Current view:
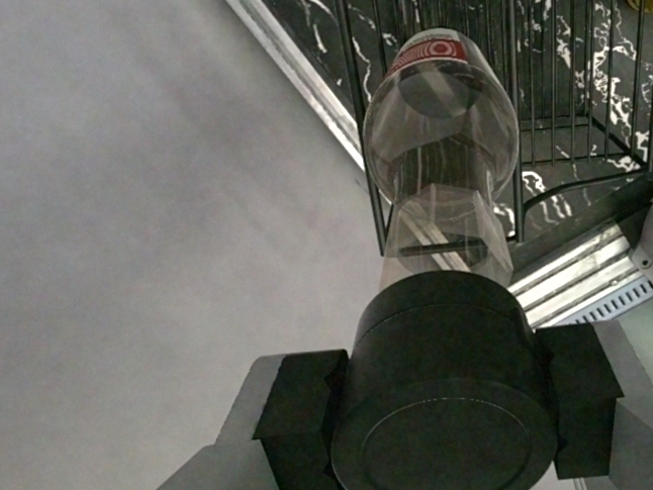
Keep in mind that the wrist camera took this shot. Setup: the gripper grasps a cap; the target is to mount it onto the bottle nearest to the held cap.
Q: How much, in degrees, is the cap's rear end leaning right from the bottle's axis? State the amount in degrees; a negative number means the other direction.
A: 0
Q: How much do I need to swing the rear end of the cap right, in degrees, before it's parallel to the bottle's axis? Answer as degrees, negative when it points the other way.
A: 0
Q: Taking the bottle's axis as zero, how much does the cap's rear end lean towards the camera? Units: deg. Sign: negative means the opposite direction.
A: -2
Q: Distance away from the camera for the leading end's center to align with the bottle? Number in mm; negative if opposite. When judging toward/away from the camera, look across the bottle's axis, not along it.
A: -4.5
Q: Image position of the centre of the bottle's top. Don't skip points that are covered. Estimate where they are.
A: [445, 283]
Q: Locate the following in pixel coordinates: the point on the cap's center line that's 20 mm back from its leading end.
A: [446, 437]
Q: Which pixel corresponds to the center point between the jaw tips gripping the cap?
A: [444, 357]
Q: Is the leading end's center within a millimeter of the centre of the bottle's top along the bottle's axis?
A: no
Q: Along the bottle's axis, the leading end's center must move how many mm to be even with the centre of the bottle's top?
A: 10.8 mm
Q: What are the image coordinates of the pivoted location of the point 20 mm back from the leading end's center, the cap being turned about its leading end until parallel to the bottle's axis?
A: [445, 433]
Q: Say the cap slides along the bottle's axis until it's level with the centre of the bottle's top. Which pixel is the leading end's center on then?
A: [443, 300]
